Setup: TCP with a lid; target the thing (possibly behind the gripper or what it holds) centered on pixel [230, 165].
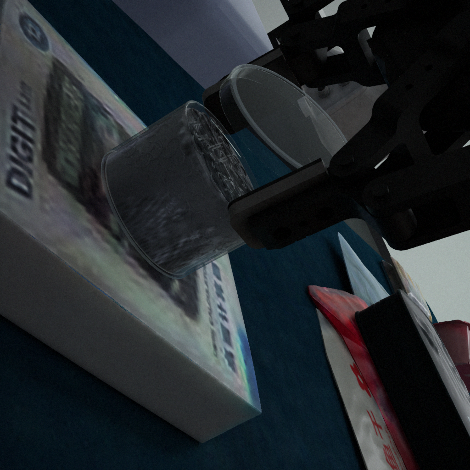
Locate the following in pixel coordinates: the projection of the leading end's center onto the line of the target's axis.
[283, 134]
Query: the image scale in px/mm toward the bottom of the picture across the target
2.6
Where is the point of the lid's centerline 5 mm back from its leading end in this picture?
[292, 125]
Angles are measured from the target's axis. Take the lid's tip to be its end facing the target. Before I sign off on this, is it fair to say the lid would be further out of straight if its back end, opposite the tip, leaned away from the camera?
No
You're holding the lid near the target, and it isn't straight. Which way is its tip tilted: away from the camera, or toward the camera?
away
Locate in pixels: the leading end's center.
[284, 134]
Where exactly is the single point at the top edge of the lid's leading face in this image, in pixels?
[229, 77]
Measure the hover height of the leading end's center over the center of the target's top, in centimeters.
2.4
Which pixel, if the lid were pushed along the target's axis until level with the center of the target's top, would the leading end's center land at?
[230, 165]
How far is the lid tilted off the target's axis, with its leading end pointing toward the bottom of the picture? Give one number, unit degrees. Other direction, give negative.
16
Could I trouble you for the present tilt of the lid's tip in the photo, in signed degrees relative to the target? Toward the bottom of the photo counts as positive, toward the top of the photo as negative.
+16°
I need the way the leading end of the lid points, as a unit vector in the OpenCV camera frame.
[-0.59, 0.61, 0.53]
